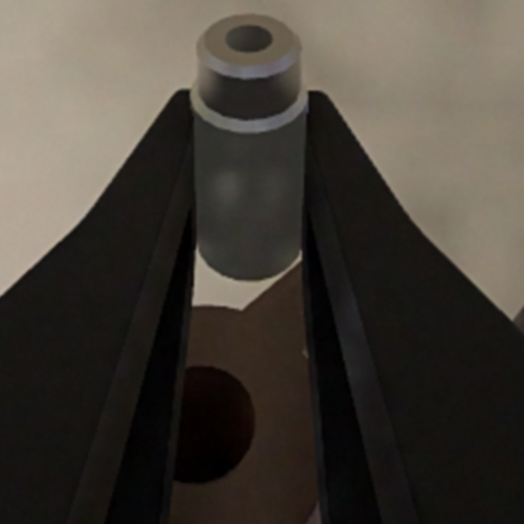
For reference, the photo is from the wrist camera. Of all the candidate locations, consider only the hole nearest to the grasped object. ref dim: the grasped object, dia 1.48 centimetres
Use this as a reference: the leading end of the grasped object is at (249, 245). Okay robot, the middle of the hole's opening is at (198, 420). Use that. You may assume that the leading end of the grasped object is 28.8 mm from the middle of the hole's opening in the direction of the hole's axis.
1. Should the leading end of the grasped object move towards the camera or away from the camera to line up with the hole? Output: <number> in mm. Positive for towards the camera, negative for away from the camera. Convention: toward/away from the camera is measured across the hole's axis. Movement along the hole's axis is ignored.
4
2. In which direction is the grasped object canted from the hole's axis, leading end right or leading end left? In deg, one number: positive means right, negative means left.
0
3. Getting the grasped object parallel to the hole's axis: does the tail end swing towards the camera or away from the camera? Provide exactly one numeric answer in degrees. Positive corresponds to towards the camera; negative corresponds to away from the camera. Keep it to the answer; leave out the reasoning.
-2
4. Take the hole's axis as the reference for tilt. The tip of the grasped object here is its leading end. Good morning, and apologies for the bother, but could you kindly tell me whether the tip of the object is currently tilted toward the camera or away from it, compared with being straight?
Away
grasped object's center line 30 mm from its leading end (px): (248, 65)
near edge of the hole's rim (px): (197, 484)
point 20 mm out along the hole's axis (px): (193, 318)
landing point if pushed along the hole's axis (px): (251, 393)
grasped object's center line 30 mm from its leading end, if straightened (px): (247, 60)
